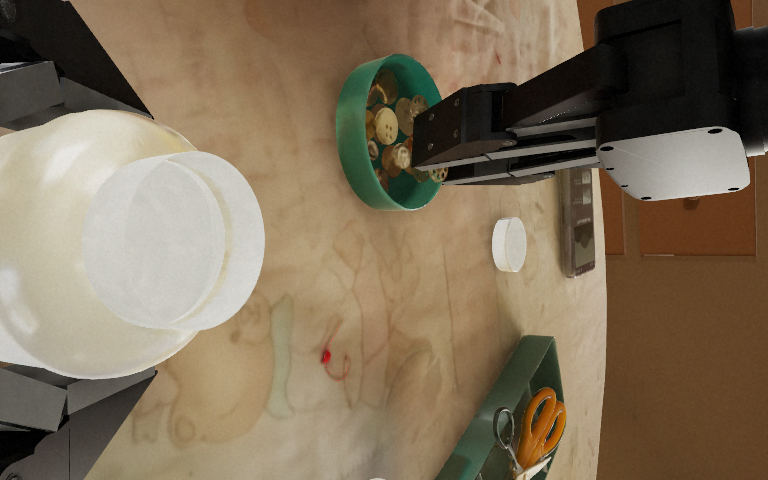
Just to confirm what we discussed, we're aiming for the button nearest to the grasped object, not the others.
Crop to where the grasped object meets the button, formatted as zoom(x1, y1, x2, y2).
zoom(330, 120, 460, 250)
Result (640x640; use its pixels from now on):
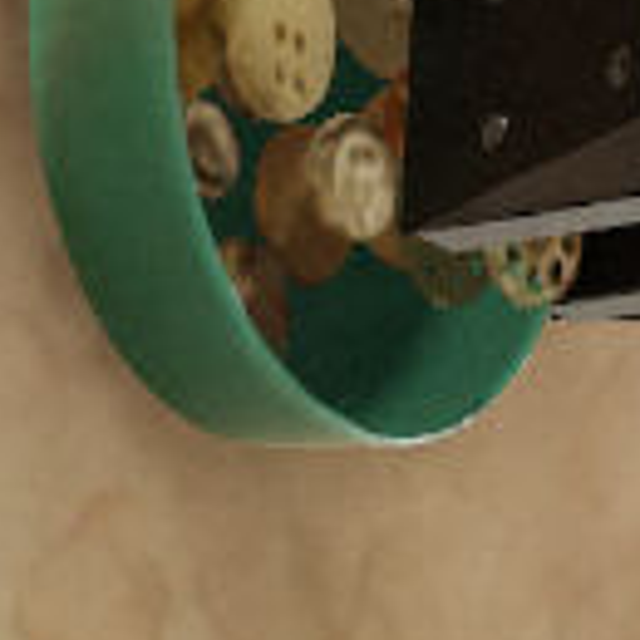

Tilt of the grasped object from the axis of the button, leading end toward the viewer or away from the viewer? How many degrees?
1° away

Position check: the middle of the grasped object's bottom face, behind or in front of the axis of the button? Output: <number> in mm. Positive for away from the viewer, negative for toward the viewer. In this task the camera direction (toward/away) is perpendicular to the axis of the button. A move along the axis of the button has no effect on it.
-4.4

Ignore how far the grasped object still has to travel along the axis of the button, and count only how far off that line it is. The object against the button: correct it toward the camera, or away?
away

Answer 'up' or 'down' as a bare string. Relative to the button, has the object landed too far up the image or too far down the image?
up

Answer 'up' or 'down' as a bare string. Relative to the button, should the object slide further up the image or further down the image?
down

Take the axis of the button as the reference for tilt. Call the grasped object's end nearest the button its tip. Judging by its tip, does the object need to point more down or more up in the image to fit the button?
down

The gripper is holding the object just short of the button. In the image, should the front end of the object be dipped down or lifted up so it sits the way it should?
down

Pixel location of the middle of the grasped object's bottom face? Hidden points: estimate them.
[448, 209]

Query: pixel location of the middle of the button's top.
[247, 318]

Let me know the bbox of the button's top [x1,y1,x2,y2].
[199, 238, 292, 398]

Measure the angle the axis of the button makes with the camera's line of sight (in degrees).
54

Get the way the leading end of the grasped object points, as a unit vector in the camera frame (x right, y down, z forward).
[-0.80, -0.07, 0.59]

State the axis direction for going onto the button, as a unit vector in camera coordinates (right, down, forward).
[-0.81, 0.01, 0.58]

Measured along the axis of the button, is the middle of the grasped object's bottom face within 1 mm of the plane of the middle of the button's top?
no

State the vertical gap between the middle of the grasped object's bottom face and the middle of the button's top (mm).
30.0

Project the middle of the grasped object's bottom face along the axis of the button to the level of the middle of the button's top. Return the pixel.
[217, 232]
